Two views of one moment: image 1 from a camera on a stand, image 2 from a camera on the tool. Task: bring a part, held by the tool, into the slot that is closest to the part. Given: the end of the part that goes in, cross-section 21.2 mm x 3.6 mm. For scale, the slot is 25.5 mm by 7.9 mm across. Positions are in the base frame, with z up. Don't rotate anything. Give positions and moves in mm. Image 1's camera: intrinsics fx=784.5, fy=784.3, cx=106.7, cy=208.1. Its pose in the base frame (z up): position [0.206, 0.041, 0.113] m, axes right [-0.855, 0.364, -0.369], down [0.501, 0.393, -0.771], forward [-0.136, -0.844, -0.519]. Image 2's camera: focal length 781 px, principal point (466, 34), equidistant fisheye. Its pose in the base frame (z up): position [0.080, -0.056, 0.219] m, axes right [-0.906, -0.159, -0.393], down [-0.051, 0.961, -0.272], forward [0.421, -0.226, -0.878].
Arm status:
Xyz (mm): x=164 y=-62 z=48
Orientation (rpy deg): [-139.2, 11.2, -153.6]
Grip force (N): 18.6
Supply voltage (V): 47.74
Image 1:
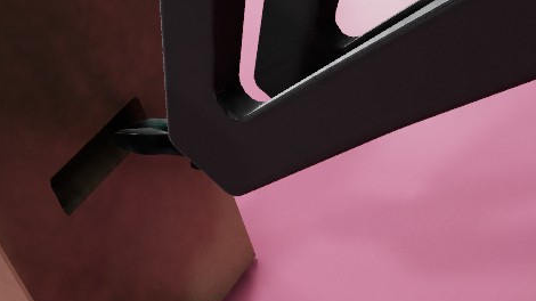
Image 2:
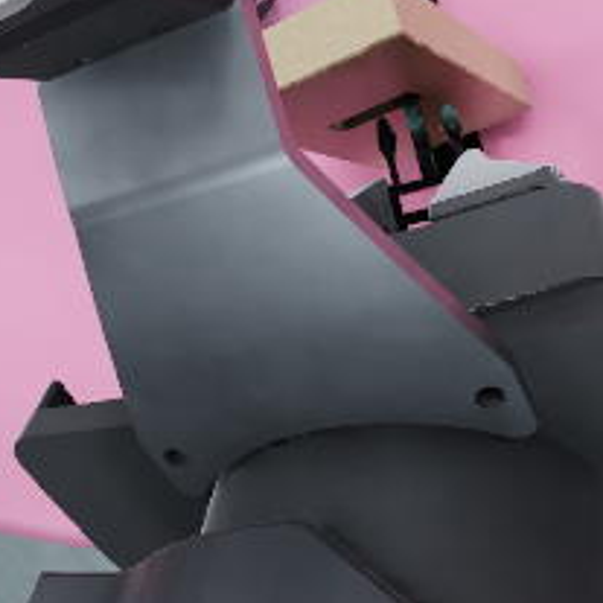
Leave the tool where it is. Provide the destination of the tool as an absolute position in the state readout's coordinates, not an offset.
x=164 y=-62 z=48
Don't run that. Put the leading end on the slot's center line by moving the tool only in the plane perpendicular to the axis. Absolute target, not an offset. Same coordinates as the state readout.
x=173 y=-57 z=49
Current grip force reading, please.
18.6 N
